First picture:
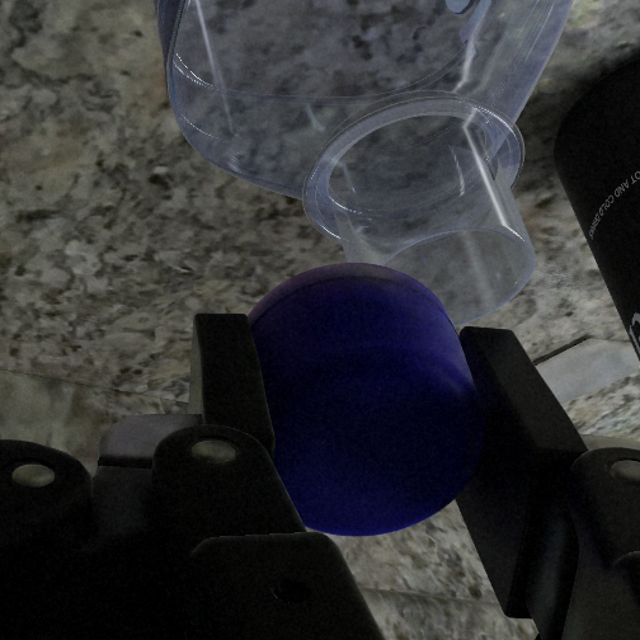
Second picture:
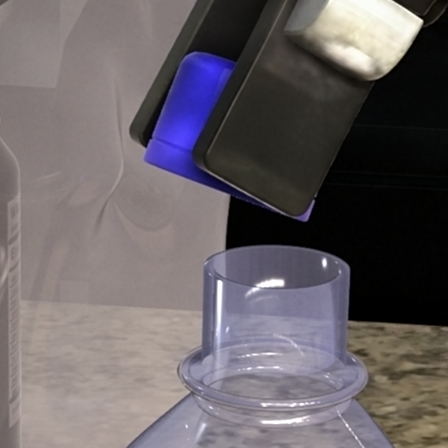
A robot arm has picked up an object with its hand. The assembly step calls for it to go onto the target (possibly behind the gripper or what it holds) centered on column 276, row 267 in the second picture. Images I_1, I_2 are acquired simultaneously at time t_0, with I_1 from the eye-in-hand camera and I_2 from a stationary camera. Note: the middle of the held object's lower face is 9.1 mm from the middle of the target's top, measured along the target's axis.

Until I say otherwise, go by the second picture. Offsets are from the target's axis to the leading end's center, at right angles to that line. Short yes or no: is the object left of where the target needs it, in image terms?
Yes
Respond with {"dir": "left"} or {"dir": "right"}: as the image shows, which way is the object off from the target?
{"dir": "left"}
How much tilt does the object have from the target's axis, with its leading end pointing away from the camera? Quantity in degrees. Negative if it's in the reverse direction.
-16
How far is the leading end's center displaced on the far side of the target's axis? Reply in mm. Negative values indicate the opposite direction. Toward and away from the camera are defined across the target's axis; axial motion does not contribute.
13.6
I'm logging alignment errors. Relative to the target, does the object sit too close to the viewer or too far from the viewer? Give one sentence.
It sits too far from the viewer.
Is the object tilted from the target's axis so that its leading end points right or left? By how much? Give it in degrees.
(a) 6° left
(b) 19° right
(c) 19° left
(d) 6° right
c
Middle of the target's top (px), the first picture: (445, 280)
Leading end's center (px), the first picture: (344, 359)
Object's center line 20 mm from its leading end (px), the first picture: (364, 446)
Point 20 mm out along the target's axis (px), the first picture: (486, 400)
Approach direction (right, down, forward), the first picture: [-0.11, -0.79, 0.60]
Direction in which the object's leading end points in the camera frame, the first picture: [0.03, -0.49, 0.87]
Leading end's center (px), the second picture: (224, 191)
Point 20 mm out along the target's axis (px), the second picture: (280, 155)
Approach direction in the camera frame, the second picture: [-0.04, 0.94, 0.35]
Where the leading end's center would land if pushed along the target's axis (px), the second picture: (223, 240)
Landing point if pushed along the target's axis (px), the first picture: (330, 306)
